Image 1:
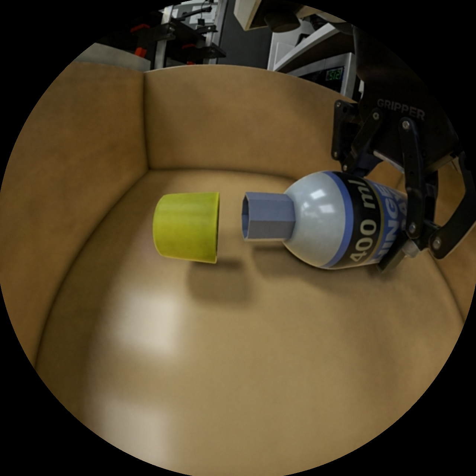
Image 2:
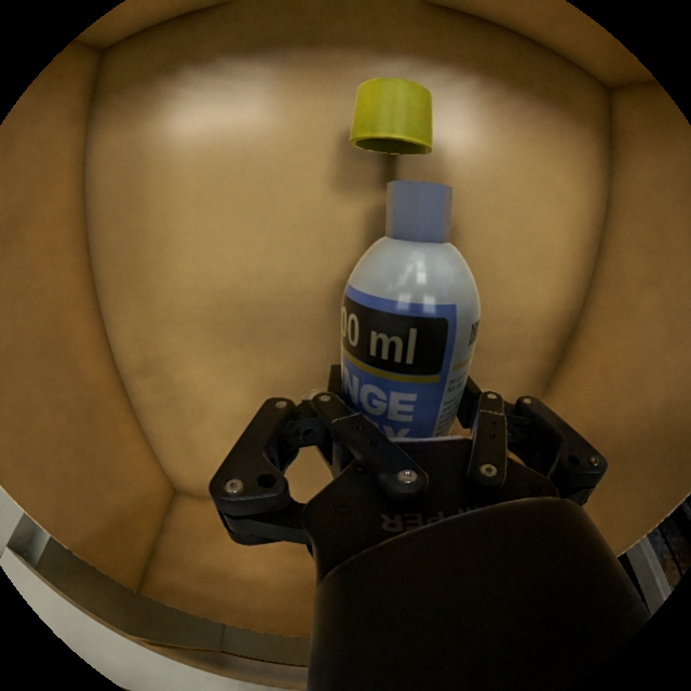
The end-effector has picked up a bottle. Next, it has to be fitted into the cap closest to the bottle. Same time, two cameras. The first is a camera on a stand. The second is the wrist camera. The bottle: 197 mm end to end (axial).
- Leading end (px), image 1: (244, 217)
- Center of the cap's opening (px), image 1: (217, 227)
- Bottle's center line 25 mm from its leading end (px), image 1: (286, 217)
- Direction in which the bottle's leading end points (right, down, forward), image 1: [-0.99, 0.01, -0.12]
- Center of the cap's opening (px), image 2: (390, 146)
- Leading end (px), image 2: (419, 184)
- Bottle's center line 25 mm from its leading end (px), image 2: (417, 240)
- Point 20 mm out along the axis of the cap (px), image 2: (386, 192)
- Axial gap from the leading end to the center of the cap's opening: 15 mm
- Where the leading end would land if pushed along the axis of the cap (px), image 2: (422, 153)
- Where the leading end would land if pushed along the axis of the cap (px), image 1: (219, 215)

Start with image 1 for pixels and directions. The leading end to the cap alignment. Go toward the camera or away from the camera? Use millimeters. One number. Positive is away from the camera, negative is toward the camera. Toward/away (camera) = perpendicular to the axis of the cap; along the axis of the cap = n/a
-13

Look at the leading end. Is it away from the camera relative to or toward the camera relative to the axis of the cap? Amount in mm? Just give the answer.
Away, 13 mm

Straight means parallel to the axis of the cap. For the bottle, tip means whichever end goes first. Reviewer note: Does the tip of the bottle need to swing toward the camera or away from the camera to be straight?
The tip needs to swing 2° away from the camera.

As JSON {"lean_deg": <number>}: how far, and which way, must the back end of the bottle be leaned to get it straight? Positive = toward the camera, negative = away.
{"lean_deg": 2}

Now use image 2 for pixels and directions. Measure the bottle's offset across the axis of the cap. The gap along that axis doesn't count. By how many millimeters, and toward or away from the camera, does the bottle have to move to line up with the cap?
6 mm toward the camera.

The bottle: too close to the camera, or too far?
Too far
